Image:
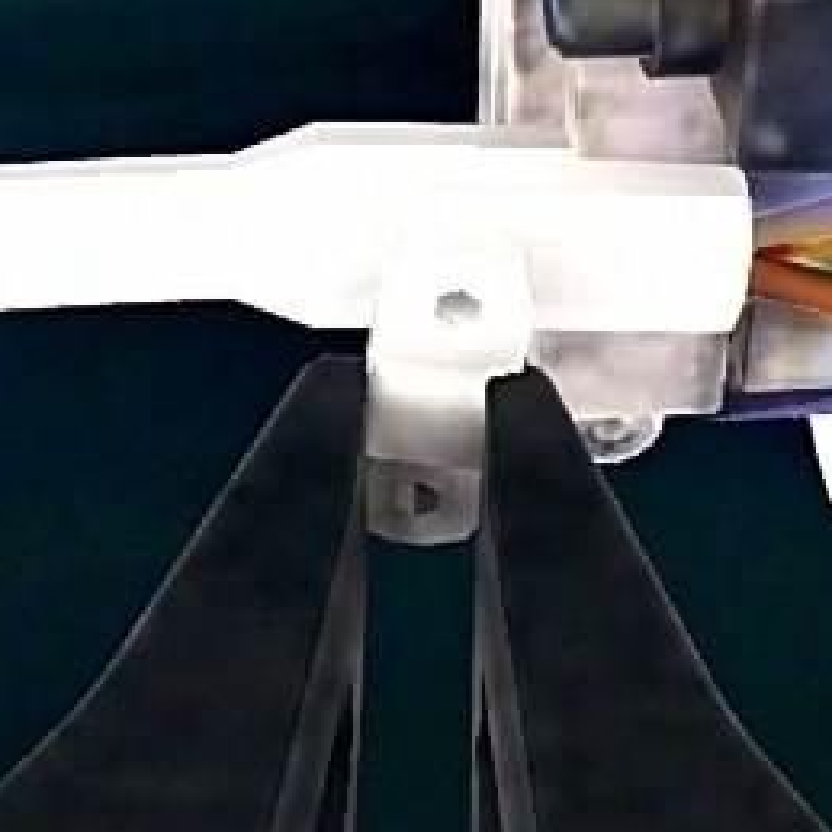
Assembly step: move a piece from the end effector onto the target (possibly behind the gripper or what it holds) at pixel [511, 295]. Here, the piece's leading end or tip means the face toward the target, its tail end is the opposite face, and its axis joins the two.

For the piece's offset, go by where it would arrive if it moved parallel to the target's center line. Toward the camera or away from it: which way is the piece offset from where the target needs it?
Toward
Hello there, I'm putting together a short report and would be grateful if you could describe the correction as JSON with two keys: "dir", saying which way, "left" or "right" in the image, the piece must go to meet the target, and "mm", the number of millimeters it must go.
{"dir": "right", "mm": 4.5}
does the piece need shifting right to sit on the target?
yes
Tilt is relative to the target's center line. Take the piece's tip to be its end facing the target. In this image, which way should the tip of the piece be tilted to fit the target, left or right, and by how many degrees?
Left, 6 degrees
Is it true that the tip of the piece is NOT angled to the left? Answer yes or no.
yes
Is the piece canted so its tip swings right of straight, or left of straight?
Right
